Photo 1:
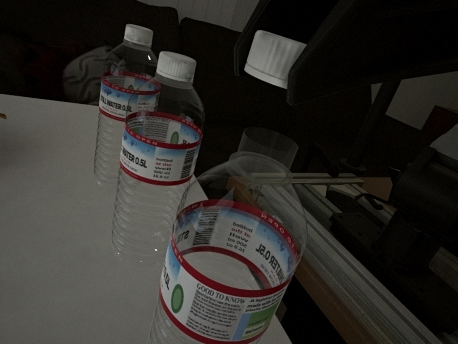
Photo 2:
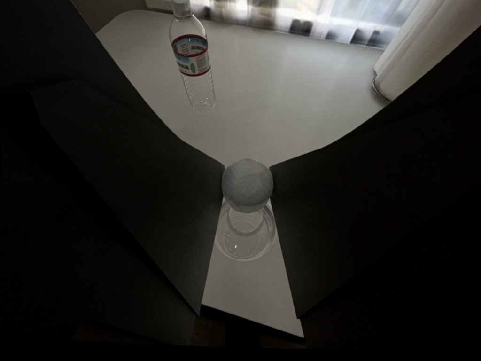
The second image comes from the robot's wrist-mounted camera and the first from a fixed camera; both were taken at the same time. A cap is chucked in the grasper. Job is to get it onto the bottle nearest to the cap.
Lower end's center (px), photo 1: (280, 80)
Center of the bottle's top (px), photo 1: (261, 166)
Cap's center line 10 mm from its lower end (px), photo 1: (289, 53)
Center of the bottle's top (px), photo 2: (245, 216)
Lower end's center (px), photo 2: (246, 190)
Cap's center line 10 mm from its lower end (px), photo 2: (247, 183)
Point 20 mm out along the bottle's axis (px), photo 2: (246, 210)
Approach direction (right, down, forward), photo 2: [-0.02, 0.41, 0.91]
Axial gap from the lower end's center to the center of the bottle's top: 0.0383 m
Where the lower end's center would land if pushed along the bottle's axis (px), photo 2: (244, 207)
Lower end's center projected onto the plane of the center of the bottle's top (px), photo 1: (250, 168)
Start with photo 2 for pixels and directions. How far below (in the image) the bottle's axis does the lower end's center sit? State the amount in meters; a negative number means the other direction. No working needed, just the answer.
-0.0079
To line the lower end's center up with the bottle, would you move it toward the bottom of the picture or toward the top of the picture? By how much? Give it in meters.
Down, 0.0079 m
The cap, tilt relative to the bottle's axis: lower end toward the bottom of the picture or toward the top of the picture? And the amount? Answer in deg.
Up, 1°
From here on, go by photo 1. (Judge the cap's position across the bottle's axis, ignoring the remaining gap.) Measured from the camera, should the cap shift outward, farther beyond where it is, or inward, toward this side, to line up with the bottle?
Outward
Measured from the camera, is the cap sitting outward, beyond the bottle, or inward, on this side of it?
Inward
